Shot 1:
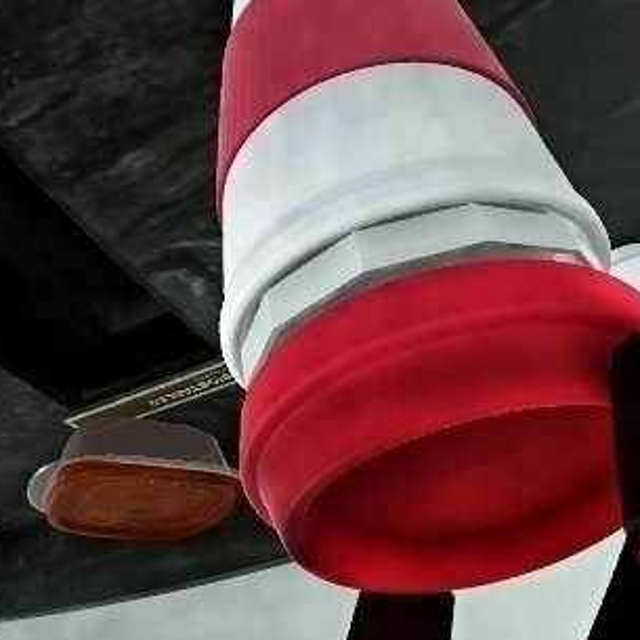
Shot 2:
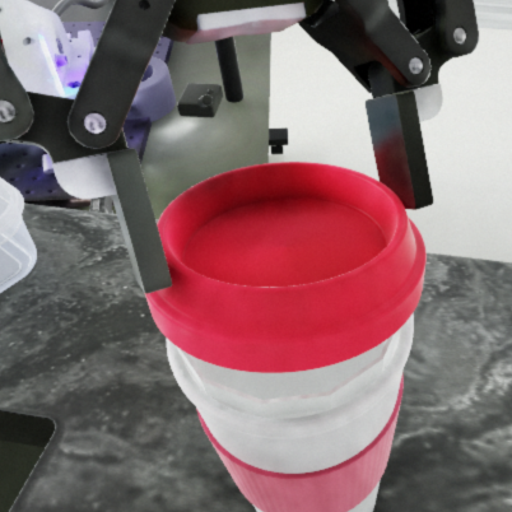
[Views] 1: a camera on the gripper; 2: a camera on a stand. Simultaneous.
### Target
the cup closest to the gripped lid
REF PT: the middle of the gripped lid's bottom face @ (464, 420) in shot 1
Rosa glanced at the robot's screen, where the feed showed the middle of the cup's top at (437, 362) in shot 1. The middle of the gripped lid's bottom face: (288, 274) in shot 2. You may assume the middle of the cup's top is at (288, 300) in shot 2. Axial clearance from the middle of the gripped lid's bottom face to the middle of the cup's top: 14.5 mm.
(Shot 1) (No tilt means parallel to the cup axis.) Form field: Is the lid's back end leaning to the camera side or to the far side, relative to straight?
The back end leans 11° to the camera side.
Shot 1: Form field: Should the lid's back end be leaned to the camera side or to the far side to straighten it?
The back end should be leaned 11° to the far side.
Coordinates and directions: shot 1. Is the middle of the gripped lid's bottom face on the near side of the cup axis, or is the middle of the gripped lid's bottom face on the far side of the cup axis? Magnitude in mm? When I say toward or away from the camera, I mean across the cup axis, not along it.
0 mm
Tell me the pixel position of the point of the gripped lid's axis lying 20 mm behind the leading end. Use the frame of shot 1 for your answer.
(489, 505)
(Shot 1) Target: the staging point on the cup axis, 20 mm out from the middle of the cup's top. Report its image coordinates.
(466, 446)
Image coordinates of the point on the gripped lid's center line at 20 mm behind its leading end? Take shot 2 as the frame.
(284, 223)
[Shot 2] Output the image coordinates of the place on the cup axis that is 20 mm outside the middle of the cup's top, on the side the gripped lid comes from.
(283, 262)
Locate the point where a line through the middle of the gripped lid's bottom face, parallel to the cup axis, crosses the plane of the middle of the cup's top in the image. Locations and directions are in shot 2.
(292, 301)
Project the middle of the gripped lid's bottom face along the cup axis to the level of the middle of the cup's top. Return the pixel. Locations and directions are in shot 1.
(443, 361)
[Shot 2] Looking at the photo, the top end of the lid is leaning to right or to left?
right
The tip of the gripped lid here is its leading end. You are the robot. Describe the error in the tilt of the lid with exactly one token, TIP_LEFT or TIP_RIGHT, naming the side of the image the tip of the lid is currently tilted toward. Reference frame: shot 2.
TIP_LEFT
